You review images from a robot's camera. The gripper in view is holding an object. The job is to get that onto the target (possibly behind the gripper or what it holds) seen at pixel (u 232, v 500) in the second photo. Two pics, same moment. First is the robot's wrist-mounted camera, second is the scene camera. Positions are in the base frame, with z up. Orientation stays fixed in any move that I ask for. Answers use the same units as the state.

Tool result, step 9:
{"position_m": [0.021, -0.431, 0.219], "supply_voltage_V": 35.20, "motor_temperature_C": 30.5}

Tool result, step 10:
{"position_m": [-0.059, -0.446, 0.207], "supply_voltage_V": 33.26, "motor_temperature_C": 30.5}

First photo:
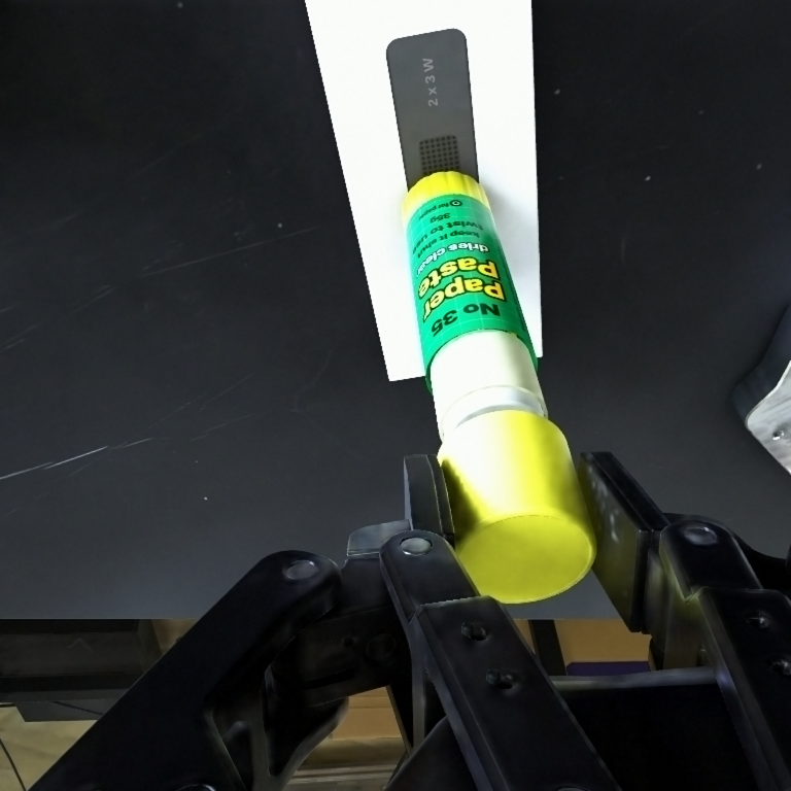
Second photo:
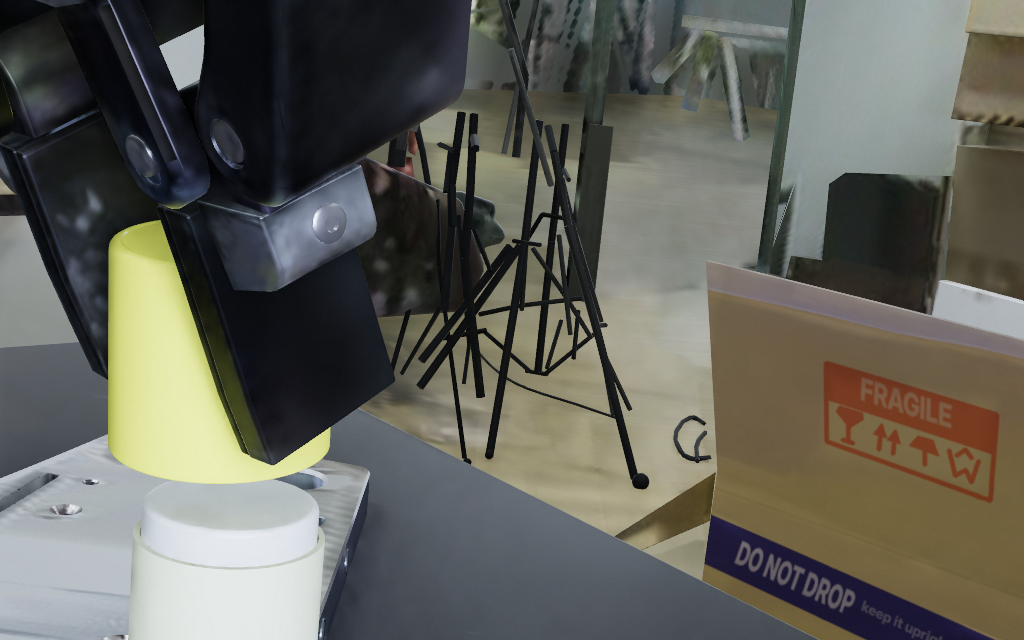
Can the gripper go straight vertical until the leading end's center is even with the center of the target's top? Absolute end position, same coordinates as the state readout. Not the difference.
[-0.059, -0.446, 0.198]
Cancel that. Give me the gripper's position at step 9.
[0.021, -0.431, 0.219]
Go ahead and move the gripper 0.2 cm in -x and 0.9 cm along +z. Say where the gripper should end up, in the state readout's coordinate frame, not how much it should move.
[-0.061, -0.446, 0.216]
